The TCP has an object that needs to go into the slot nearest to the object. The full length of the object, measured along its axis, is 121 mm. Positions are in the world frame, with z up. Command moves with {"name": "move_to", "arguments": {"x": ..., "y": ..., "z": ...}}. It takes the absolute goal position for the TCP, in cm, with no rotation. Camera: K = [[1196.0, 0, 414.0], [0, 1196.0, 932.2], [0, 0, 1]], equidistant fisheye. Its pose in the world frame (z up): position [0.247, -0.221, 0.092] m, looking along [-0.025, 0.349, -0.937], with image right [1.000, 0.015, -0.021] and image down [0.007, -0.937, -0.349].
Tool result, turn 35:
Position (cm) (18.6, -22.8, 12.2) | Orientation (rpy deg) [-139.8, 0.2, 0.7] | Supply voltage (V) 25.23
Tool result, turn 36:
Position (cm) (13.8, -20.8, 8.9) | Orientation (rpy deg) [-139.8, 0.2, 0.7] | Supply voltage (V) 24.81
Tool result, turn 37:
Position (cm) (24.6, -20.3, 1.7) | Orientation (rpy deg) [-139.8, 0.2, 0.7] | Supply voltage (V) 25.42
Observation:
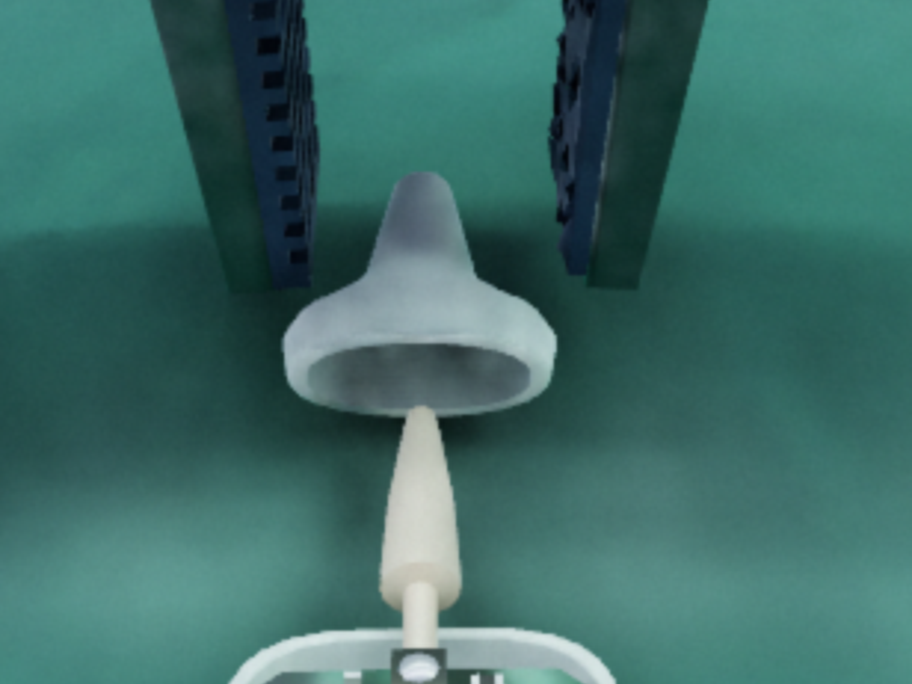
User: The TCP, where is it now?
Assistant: (24.6, -20.3, 1.7)
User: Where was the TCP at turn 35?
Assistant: (18.6, -22.8, 12.2)
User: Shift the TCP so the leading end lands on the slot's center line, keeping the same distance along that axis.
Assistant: {"name": "move_to", "arguments": {"x": 24.6, "y": -20.3, "z": 1.9}}
